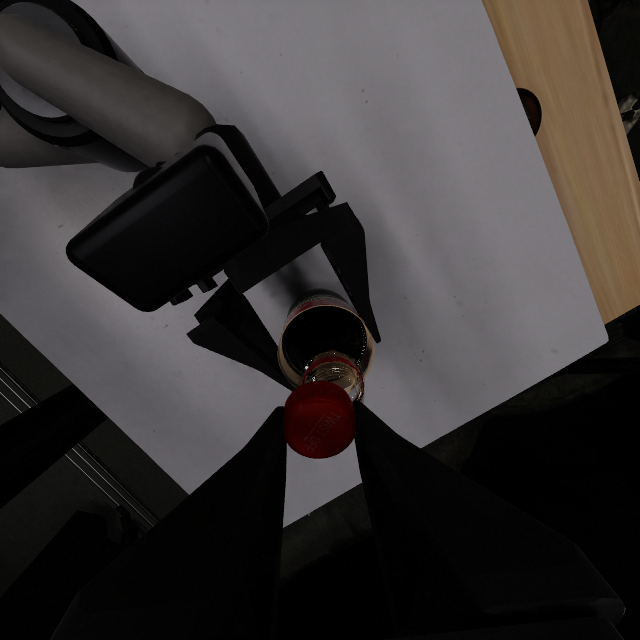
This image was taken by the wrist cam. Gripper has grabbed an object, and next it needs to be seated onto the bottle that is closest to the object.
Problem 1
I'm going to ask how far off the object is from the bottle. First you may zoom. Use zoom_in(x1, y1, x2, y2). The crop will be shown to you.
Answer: zoom_in(230, 340, 370, 480)
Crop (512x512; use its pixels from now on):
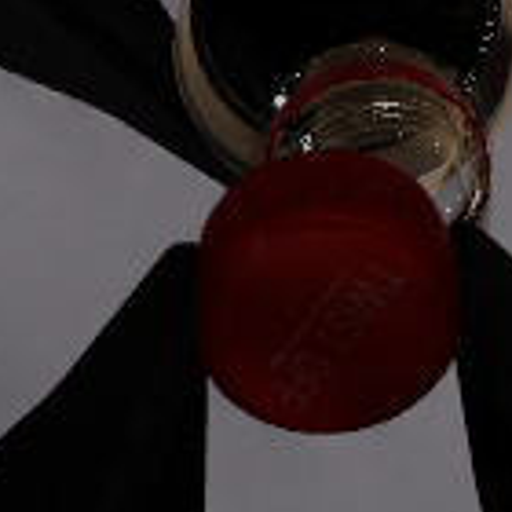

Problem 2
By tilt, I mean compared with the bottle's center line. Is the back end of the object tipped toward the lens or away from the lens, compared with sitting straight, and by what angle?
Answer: Away from the lens, 2.3°

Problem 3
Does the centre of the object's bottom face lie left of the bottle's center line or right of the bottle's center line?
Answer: Left

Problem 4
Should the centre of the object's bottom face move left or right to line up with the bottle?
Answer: Right

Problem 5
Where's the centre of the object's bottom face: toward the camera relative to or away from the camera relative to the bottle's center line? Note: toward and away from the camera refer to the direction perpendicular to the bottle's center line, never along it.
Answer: Away

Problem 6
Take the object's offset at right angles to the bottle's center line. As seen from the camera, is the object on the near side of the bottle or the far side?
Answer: far
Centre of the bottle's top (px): [385, 228]
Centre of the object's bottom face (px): [324, 259]
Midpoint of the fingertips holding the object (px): [325, 275]
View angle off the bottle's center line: 32.3 deg
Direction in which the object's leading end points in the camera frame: [-0.06, -0.29, 0.96]
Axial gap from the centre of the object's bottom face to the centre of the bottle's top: 1.2 mm
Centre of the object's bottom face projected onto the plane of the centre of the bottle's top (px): [323, 253]
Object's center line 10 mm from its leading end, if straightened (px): [328, 313]
